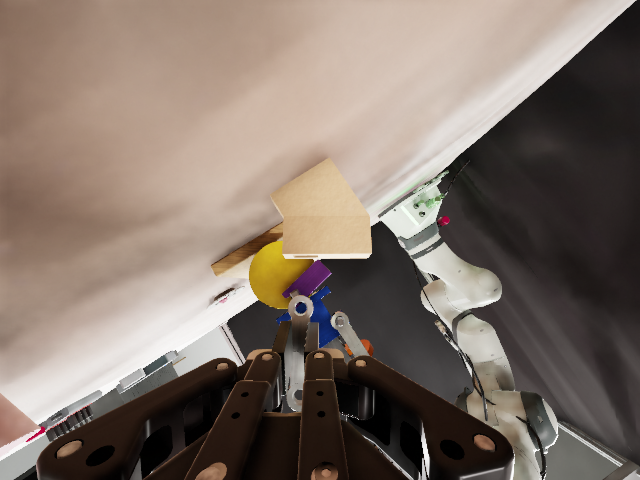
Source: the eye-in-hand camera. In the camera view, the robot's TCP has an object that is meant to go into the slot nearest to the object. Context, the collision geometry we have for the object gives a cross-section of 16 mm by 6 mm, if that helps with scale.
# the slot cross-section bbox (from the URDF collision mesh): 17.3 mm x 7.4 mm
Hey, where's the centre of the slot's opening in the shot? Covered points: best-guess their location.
(305, 256)
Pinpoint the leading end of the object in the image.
(301, 295)
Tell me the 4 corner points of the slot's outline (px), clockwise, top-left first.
(292, 255), (318, 255), (318, 257), (294, 257)
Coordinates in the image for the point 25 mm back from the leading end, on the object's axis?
(300, 335)
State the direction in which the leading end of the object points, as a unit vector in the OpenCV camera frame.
[0.00, -0.98, 0.18]
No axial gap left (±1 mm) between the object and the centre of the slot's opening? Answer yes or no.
No
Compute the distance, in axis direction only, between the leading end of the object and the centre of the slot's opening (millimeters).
26.7
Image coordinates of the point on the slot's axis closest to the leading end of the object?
(305, 295)
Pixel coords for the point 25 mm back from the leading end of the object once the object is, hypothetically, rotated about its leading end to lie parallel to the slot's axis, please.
(300, 336)
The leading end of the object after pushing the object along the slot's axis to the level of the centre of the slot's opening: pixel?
(301, 255)
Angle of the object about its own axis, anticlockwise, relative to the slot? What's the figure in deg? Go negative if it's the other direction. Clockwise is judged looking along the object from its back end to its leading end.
-1
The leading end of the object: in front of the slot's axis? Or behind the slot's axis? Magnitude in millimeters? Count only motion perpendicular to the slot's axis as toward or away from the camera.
Unclear from this view: probably between 14.0 mm in front and 0.0 mm. I'd look again from closer, or from another side.
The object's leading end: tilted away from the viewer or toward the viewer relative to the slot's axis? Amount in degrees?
6° toward
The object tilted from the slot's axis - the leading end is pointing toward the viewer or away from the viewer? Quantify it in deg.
6° toward
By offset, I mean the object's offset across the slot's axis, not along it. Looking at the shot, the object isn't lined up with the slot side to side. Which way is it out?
Left
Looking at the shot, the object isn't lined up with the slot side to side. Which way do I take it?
Right
